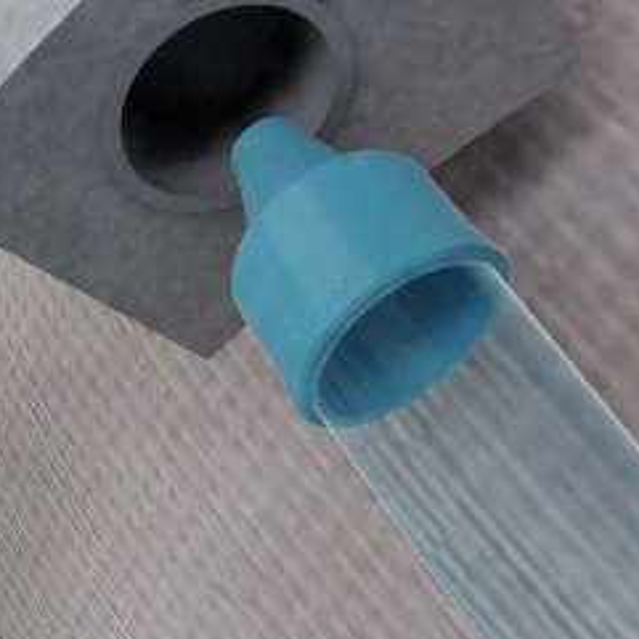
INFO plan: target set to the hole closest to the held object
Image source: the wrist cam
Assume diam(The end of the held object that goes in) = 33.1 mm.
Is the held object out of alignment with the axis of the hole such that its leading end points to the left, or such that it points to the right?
Left
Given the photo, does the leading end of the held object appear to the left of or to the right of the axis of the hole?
Right
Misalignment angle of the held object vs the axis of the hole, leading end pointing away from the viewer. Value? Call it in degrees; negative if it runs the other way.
-8
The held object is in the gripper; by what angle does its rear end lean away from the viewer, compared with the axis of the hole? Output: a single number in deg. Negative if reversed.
8
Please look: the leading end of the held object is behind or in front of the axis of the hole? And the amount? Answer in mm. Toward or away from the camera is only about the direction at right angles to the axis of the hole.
Behind, 7.5 mm
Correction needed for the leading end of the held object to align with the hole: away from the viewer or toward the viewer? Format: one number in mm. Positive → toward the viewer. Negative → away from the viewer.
7.5
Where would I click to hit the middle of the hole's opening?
x=230, y=105
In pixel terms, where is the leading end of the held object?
x=261, y=142
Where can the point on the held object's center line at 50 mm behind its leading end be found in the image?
x=417, y=355
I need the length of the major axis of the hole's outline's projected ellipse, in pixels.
233 px
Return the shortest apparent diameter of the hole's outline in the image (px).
171 px
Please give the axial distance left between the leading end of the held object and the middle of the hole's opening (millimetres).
3.5 mm
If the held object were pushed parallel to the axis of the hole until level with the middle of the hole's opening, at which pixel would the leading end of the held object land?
x=255, y=131
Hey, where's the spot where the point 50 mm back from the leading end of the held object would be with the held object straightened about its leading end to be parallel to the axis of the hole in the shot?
x=373, y=350
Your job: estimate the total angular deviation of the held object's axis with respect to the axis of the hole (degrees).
10 degrees
